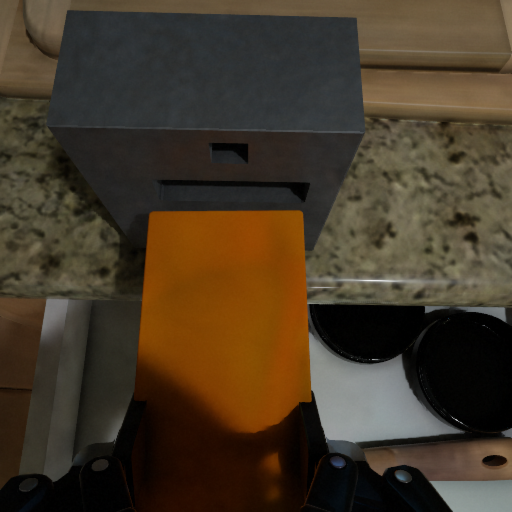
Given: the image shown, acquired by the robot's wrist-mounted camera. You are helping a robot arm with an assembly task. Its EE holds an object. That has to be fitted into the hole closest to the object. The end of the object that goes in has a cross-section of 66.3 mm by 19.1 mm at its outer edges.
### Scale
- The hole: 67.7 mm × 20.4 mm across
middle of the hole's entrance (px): (231, 191)
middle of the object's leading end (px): (227, 217)
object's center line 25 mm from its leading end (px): (226, 271)
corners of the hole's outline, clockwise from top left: (150, 179), (310, 182), (304, 203), (159, 200)
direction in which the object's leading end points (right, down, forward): [-0.01, -0.96, 0.29]
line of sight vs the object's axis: 68.4°
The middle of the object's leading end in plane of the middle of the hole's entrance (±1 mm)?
no
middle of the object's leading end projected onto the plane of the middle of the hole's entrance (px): (228, 195)
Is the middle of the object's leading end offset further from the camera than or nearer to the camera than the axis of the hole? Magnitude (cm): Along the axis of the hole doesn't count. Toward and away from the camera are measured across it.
further, 0.37 cm
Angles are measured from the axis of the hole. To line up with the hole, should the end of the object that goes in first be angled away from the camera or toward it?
away
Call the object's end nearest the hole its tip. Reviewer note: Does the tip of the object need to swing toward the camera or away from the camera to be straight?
The tip needs to swing 1.5° away from the camera.
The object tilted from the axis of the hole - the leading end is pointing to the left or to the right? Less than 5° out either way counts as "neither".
neither
